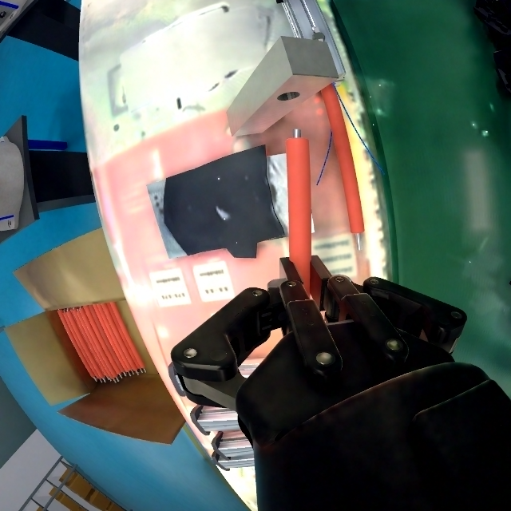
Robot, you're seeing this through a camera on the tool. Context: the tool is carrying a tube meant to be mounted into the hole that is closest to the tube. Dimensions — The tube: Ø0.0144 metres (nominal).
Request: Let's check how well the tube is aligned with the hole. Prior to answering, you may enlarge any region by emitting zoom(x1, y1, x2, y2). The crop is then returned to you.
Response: zoom(220, 50, 370, 200)
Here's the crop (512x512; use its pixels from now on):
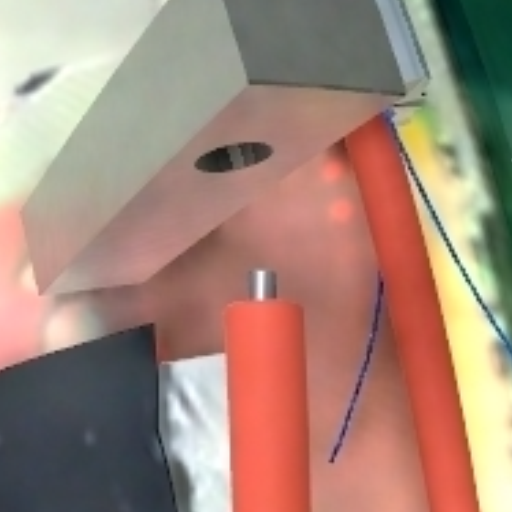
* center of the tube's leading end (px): [261, 271]
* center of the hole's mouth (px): [233, 157]
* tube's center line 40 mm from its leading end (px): [270, 486]
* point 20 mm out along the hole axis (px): [258, 253]
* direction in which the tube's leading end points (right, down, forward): [-0.05, -0.96, -0.28]
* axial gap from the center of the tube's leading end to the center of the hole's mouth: 24.4 mm
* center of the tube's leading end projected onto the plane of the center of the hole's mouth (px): [230, 151]
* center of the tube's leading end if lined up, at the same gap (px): [263, 275]
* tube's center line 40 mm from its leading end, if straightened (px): [307, 482]
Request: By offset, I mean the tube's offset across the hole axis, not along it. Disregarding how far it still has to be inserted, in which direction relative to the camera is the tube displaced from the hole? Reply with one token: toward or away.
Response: toward
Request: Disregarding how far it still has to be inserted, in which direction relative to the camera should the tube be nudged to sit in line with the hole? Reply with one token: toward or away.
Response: away
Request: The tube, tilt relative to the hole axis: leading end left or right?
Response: right
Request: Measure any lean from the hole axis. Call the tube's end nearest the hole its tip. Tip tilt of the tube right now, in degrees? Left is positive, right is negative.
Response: -9.7°
